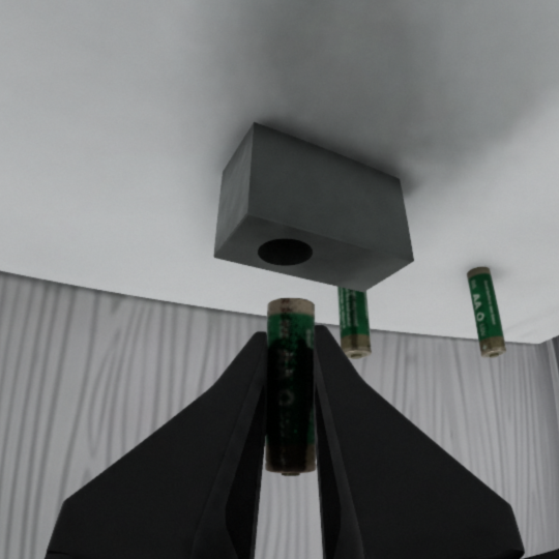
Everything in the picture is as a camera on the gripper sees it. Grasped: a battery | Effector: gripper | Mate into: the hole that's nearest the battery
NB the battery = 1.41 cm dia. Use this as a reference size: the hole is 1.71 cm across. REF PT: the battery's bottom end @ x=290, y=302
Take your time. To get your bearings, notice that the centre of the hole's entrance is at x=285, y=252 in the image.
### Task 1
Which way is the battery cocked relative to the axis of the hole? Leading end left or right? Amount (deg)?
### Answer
right, 1 degree

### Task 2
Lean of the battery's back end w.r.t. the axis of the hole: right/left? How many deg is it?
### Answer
left, 1 degree

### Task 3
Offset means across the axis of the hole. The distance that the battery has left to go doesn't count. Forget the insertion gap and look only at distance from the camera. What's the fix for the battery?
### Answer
Move it toward the camera.

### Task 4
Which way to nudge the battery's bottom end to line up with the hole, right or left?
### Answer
left

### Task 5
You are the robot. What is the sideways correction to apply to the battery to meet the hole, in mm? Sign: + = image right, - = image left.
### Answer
-1.7 mm

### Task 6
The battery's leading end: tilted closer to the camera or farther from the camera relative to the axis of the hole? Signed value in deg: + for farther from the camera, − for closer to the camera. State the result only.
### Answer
-6

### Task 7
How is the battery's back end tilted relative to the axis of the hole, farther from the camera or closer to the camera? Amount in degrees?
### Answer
farther, 6 degrees

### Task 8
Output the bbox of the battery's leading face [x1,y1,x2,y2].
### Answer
[267, 295, 314, 309]

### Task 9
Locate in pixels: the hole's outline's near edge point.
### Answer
x=285, y=238

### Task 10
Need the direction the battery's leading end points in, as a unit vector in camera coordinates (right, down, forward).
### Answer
[0.00, -0.92, 0.39]

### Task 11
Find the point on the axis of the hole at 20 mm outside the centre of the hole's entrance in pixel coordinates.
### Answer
x=285, y=313

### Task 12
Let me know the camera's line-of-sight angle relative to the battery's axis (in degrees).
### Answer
73 degrees

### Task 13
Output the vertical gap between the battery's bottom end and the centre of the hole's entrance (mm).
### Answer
15.9 mm

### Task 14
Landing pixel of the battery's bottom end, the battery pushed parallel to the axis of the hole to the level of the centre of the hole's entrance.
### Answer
x=290, y=256
